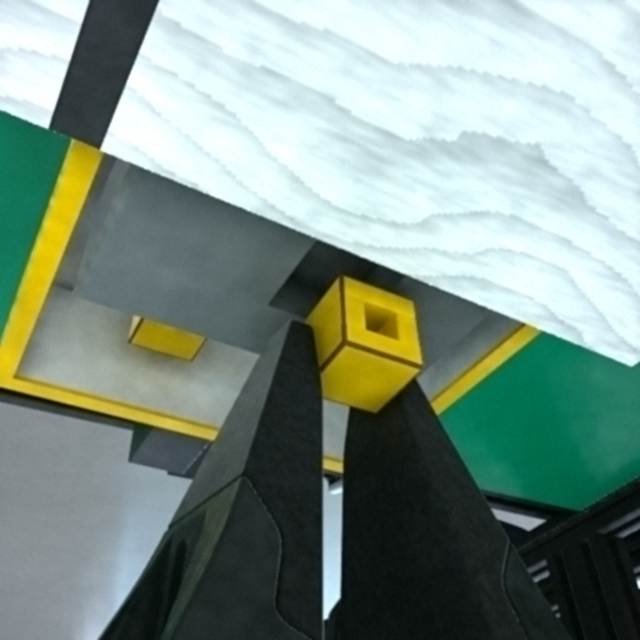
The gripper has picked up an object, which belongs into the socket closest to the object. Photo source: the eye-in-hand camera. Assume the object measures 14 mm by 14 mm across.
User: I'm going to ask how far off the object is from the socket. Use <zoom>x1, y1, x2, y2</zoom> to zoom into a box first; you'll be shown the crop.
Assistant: <zoom>230, 130, 530, 430</zoom>
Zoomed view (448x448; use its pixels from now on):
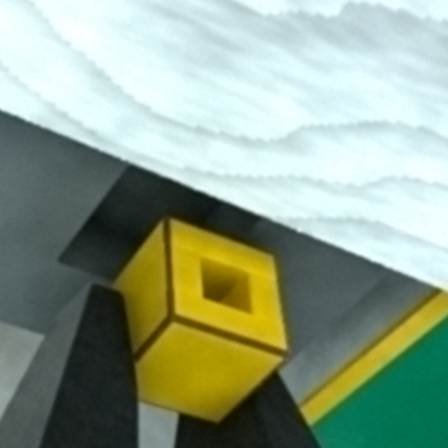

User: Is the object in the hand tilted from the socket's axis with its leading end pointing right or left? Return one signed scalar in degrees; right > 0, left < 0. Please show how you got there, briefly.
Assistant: Leading end at (189, 273)
10 mm back along its center line: (194, 344)
If it were straight, that would be at (196, 344)
The difference has a component of 2.0 px left
At about 9.57 px/mm, that's 2.0 / 9.57 = 0.2 mm
Its rear end leans asin(0.2 / 10) = 1° that way, so its leading end points right
So: 1

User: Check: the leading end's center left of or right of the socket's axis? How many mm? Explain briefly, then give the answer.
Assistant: Leading end at (189, 273), socket at (157, 239)
Gap along the axis ≈ 3.8 mm
Pushed straight in, it lands at (187, 248)
Its miss has a component of 29.2 px right
Scale that way ≈ 8.86 px/mm
Offset = 29.2 / 8.86 = 3.3 mm
So: Right, 3.3 mm

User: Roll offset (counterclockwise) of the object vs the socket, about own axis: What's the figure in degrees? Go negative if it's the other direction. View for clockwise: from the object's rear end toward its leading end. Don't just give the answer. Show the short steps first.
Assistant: Across its leading end, its midline runs from (133, 253) to (242, 291)
Matched to the socket, that would run from (135, 252) to (241, 292)
So it's rolled about 2° counterclockwise
So: 2

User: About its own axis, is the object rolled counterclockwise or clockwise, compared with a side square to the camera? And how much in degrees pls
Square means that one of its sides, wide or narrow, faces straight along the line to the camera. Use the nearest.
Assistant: Clockwise, 33°

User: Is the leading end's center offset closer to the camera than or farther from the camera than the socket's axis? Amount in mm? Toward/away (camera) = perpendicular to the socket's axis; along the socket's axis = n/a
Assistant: Farther, 1.8 mm

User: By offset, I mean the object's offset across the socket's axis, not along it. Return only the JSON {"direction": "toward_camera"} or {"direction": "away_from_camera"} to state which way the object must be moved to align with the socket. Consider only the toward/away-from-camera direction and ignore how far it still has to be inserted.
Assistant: {"direction": "toward_camera"}

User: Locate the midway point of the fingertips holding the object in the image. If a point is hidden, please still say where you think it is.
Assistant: (164, 318)

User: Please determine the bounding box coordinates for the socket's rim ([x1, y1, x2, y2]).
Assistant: [55, 163, 262, 305]

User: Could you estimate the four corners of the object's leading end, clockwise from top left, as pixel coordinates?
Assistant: (165, 212), (277, 253), (211, 326), (105, 291)

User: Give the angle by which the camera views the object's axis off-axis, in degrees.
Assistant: 48°

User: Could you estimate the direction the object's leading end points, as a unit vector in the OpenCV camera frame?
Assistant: [-0.02, -0.75, 0.66]

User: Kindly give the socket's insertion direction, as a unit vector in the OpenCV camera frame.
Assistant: [-0.04, -0.75, 0.66]

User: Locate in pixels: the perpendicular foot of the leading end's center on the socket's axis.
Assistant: (158, 265)
